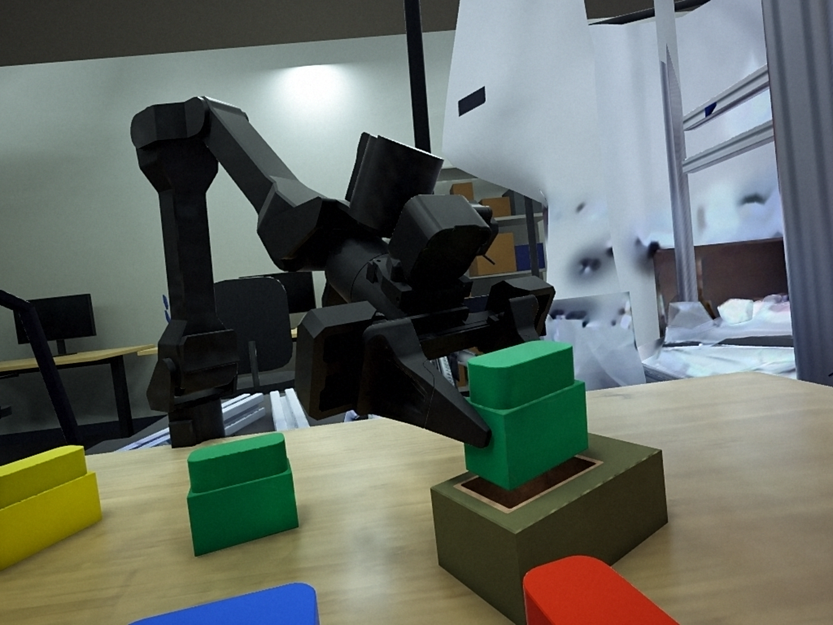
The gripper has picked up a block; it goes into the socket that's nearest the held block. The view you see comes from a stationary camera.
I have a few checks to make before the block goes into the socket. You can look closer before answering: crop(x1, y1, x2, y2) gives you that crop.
crop(330, 290, 610, 570)
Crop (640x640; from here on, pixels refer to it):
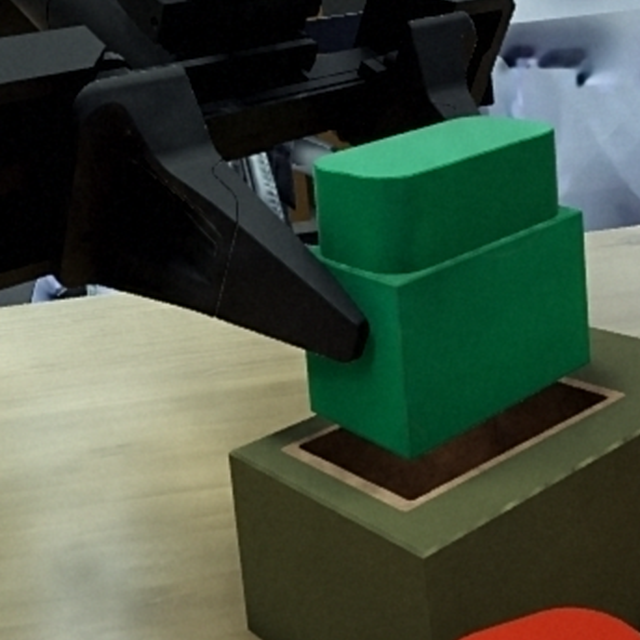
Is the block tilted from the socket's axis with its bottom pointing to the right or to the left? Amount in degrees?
Left, 2°
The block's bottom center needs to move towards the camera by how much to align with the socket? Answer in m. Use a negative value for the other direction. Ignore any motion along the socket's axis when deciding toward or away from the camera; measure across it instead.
-0.0008
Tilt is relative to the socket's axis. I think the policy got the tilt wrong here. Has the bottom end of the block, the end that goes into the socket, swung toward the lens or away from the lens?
away
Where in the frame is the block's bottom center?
(453, 385)
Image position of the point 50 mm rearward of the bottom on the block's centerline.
(438, 178)
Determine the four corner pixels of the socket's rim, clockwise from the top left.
(296, 446), (489, 361), (611, 397), (410, 502)
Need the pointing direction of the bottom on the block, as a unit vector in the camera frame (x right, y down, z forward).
[0.10, 0.99, 0.12]
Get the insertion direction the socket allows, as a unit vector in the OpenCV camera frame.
[0.11, 0.99, 0.05]
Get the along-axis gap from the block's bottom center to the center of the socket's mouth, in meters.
0.0090 m
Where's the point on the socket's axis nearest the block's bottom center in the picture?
(452, 384)
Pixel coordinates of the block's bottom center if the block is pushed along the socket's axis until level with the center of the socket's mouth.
(457, 422)
